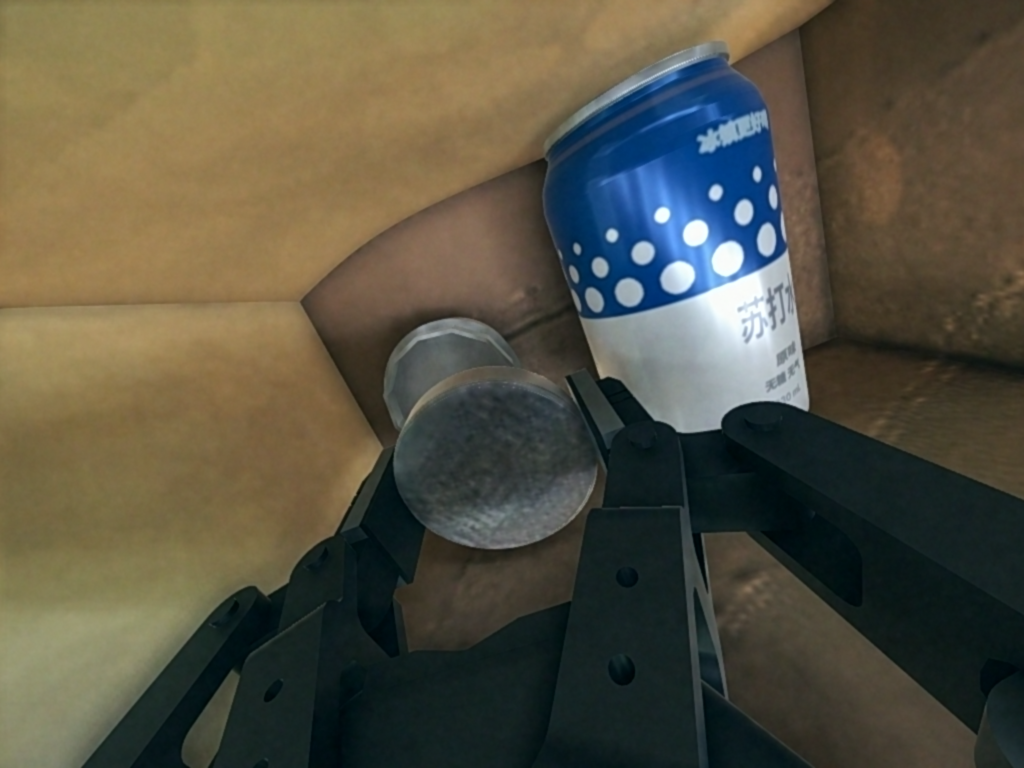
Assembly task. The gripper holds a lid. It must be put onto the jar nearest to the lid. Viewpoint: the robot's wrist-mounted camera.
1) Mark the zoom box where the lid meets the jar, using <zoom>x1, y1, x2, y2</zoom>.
<zoom>330, 250, 670, 590</zoom>
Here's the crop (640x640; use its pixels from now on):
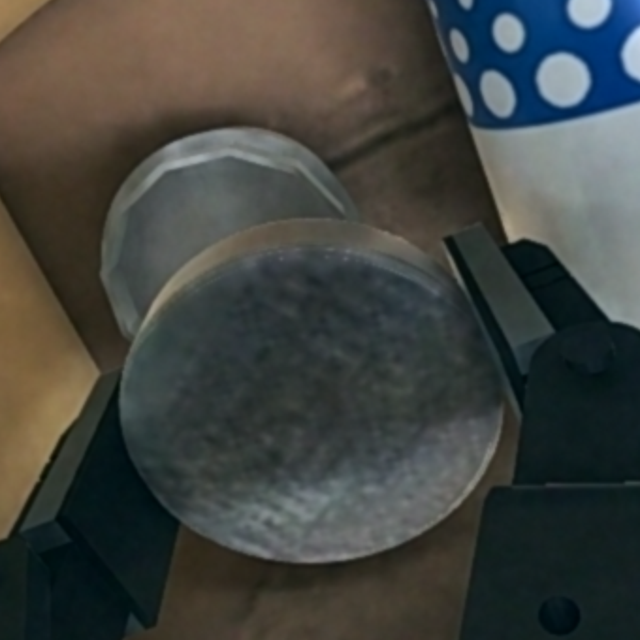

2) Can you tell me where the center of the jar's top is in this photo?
[231, 276]

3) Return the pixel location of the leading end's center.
[314, 379]

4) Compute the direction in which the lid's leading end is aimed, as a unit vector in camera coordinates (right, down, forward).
[-0.04, -0.39, 0.92]

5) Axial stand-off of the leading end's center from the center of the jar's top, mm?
26.7 mm

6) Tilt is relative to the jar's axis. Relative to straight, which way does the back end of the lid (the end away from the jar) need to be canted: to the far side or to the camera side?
Camera side

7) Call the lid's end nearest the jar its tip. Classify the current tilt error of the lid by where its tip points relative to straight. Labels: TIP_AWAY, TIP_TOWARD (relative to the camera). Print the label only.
TIP_TOWARD

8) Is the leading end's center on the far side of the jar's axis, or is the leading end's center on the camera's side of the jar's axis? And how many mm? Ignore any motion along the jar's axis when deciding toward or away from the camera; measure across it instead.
5.8 mm to the far side

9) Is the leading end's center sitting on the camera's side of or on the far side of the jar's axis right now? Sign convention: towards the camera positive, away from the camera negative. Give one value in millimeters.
-5.8

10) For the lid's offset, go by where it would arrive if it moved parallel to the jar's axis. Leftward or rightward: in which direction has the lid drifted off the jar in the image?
Rightward

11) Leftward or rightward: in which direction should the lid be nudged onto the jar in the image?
Leftward
